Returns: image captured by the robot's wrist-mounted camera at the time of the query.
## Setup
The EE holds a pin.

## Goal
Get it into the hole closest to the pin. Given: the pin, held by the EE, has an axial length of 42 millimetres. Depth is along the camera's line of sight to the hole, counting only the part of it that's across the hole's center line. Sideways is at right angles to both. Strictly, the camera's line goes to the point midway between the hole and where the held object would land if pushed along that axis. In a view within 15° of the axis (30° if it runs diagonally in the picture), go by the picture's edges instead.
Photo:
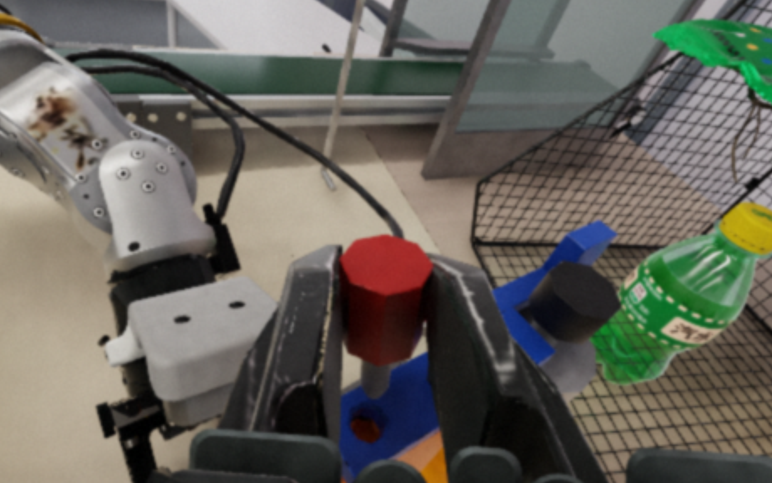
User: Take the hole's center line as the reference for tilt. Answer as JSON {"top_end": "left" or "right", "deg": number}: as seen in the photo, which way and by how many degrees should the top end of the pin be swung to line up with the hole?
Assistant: {"top_end": "right", "deg": 13}

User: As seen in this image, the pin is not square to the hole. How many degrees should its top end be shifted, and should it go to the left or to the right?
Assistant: 13 degrees, to the right

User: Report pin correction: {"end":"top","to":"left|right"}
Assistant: {"end":"top","to":"right"}

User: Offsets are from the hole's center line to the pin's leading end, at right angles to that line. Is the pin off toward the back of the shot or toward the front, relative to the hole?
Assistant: Toward the back

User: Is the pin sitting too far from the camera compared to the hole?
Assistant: Yes
